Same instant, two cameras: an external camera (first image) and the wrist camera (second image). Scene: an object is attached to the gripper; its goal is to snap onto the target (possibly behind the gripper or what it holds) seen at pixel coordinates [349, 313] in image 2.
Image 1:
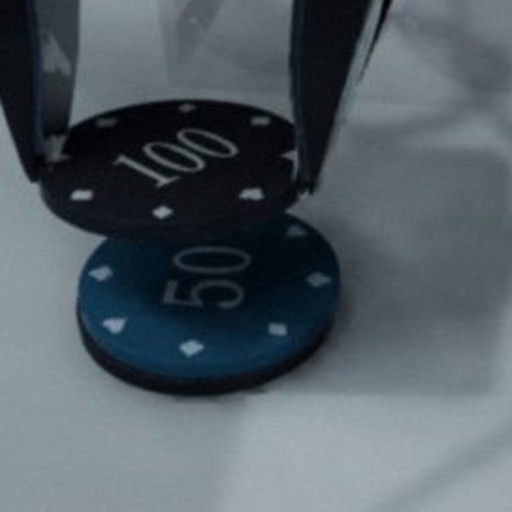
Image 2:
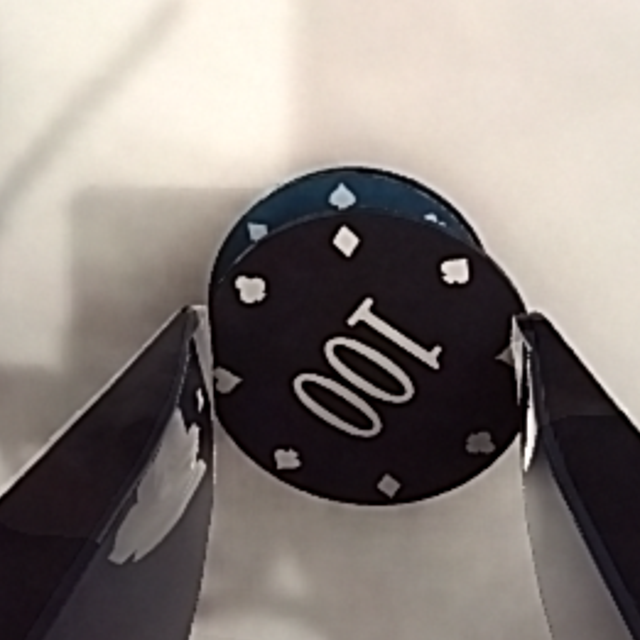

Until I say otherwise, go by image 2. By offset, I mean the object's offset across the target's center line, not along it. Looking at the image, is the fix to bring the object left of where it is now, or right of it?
The fix is to bring it left.
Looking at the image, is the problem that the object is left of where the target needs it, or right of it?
It's right of it.
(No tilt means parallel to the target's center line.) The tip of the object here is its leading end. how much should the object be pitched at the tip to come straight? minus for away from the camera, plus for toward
-6.4°
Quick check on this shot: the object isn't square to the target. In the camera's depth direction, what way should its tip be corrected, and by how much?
Away from the camera, 6.4°
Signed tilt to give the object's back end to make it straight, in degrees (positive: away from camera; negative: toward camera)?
-6.4°
